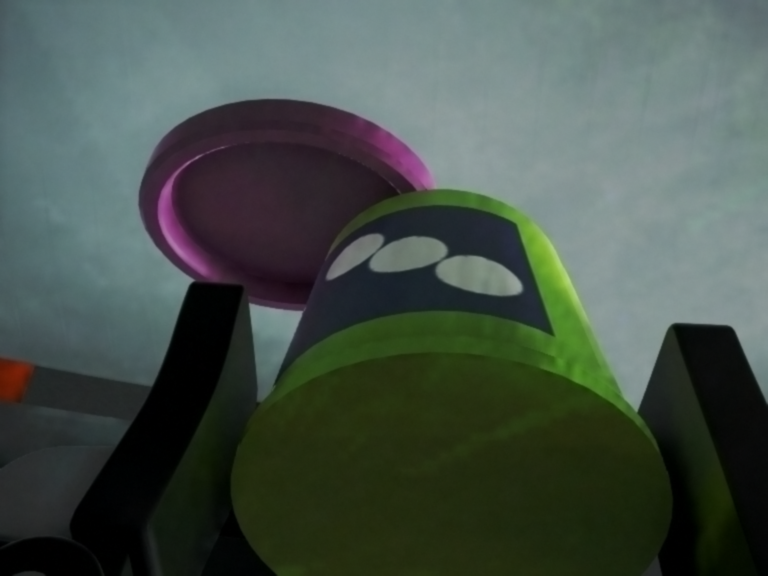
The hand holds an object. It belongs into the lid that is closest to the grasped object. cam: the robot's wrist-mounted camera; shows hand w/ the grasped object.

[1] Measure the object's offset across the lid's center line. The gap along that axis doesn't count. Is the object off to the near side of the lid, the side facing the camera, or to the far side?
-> near
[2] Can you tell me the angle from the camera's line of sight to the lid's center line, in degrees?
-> 51.8
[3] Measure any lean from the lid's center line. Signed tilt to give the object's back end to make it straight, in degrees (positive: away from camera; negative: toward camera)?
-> +21.1°
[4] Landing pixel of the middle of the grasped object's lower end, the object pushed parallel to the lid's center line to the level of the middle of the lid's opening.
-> x=443, y=243
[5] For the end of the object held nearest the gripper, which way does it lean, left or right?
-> left
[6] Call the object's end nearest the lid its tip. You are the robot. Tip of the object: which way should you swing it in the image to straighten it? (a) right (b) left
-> b
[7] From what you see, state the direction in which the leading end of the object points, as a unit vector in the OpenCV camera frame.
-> [0.09, -0.54, 0.83]
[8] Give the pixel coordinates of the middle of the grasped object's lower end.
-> x=441, y=286
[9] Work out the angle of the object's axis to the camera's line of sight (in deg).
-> 32.9
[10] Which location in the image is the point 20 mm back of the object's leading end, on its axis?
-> x=437, y=365
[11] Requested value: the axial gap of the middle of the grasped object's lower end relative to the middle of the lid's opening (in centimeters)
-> 0.88
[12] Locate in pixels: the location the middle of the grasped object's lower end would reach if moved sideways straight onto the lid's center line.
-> x=280, y=276
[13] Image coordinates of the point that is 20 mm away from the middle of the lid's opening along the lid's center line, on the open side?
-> x=268, y=335
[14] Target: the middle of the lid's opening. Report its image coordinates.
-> x=289, y=234
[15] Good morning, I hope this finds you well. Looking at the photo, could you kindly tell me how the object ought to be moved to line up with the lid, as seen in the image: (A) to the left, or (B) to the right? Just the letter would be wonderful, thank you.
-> A
